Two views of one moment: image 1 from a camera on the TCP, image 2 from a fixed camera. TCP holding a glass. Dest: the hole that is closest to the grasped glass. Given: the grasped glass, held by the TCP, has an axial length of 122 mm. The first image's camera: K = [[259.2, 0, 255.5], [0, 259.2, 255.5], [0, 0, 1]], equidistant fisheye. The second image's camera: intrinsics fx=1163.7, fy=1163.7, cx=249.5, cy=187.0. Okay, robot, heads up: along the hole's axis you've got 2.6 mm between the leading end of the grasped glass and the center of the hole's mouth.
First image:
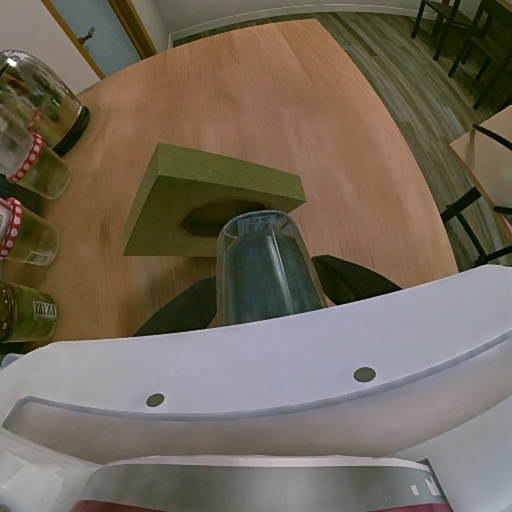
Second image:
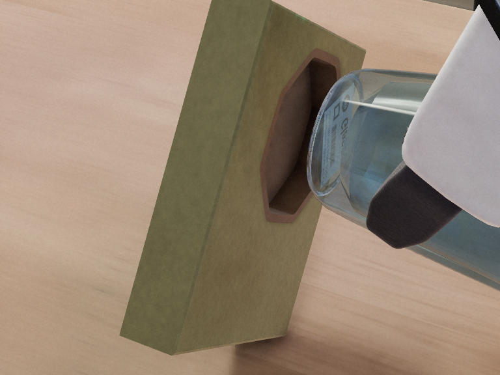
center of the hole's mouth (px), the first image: (225, 221)
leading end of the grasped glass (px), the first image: (255, 224)
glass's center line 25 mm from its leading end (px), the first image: (262, 259)
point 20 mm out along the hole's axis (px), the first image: (229, 249)
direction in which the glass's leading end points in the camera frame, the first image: [-0.19, -0.95, 0.25]
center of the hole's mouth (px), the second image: (303, 138)
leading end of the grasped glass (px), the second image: (333, 134)
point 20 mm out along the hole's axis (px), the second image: (354, 152)
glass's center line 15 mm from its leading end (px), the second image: (370, 145)
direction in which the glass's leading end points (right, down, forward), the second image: [-0.88, -0.28, 0.39]
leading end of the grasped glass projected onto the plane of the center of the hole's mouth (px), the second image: (327, 133)
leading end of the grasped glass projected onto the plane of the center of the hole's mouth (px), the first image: (254, 221)
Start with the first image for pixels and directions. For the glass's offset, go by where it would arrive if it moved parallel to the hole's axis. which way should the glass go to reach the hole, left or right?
left
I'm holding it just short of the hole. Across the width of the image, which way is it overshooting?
To the right.
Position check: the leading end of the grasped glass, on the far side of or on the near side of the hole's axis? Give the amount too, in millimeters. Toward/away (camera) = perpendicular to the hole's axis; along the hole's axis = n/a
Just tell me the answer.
9.5 mm to the far side
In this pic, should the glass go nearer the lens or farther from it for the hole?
Nearer
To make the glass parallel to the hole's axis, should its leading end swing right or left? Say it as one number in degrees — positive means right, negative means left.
0
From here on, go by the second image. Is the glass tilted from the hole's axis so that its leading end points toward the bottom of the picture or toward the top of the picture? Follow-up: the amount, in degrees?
0°
